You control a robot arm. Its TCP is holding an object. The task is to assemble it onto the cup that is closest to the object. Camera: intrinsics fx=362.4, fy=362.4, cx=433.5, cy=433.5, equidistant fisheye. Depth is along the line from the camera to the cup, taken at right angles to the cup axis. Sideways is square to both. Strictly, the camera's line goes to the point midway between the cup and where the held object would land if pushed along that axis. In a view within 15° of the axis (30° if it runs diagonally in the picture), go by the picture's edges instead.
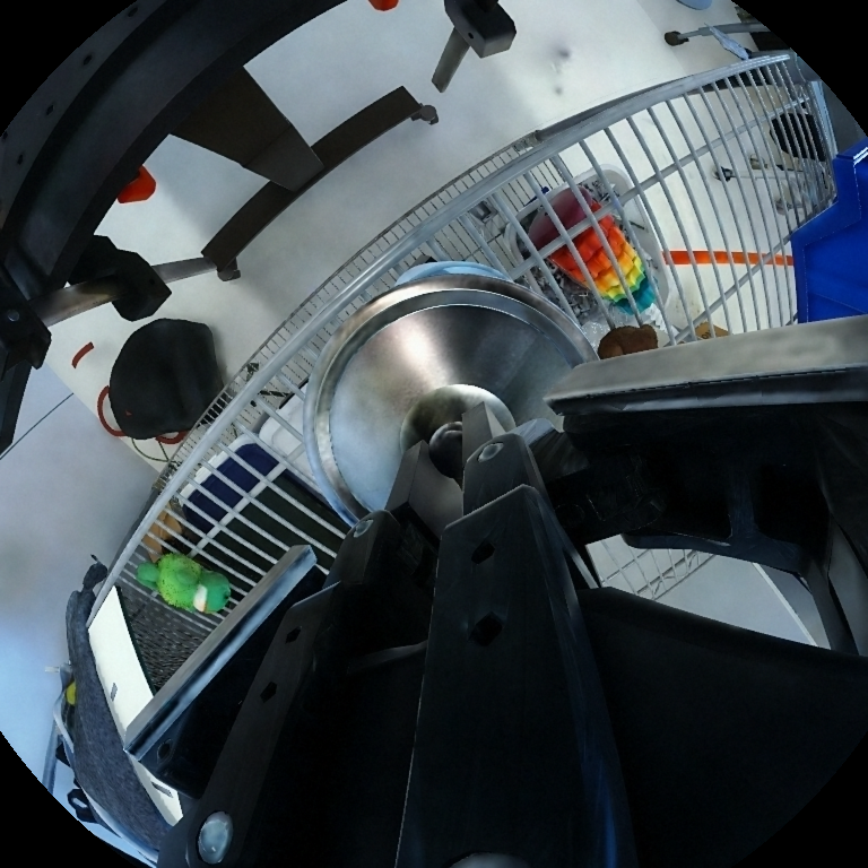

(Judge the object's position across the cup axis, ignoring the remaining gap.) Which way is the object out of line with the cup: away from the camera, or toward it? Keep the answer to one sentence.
It is out of line away from the camera.
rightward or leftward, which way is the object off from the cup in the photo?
leftward
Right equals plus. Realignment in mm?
15 mm
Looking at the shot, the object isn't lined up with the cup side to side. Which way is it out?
Left
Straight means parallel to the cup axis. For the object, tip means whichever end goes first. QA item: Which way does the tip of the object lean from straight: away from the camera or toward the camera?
The tip leans 15° away from the camera.
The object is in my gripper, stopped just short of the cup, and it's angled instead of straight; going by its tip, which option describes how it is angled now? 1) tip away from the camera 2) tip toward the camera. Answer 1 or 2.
1
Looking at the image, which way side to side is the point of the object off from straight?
Right
